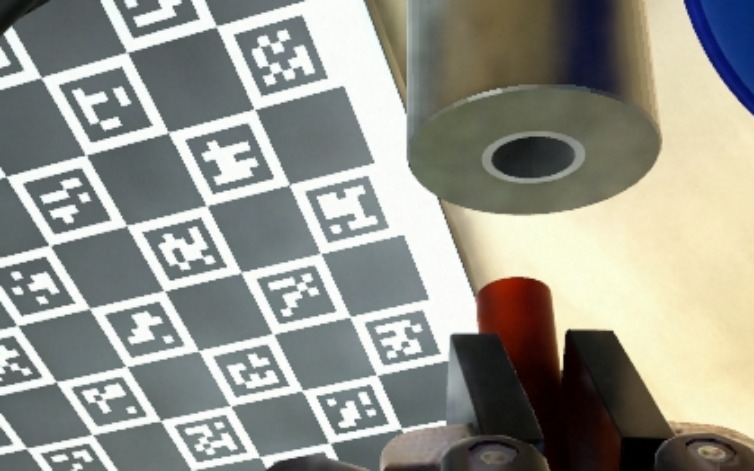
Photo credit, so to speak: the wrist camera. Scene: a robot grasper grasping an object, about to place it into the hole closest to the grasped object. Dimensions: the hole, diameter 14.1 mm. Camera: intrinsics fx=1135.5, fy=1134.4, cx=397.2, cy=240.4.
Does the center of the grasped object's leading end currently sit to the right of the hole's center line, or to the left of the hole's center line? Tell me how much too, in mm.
left, 4.5 mm
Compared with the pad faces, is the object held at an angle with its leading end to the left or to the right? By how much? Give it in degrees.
left, 0.4°
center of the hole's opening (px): [533, 158]
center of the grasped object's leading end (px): [513, 293]
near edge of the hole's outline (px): [532, 136]
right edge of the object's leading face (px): [551, 289]
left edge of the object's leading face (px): [475, 296]
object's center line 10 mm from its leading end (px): [518, 349]
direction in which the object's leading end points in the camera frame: [-0.03, -0.86, 0.50]
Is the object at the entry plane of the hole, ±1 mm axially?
no
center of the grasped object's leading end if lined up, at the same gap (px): [541, 291]
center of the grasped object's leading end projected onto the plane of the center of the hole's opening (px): [506, 159]
